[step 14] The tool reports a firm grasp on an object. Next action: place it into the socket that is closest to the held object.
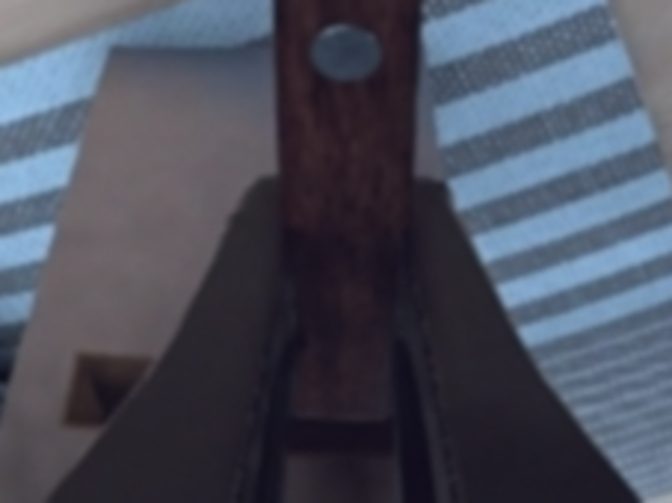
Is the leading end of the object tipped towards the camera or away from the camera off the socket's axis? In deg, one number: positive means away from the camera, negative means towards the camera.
0
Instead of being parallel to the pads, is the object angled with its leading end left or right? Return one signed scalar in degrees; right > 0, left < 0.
0
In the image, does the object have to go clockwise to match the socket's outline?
No.
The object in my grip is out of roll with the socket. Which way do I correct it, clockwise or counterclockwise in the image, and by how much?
Counterclockwise, by 3°.
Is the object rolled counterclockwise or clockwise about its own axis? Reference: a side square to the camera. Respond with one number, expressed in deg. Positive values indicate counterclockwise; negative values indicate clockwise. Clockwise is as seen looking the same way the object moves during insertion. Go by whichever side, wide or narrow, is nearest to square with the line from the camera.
-2
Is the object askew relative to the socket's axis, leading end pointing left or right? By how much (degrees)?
Left, 1°
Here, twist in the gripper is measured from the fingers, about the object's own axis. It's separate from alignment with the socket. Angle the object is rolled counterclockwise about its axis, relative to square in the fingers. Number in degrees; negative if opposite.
-2
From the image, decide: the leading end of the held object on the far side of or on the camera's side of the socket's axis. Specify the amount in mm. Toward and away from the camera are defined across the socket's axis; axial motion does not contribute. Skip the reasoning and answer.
Camera's side, 3 mm
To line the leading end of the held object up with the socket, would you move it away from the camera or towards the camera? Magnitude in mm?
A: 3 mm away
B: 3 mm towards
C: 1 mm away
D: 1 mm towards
A
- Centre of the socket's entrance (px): (344, 399)
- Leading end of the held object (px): (342, 390)
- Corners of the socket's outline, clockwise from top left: (273, 351), (415, 349), (422, 449), (267, 451)
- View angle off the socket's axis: 30°
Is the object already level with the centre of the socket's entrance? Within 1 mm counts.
No
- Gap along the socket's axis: 7 mm
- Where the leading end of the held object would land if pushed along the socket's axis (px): (343, 416)
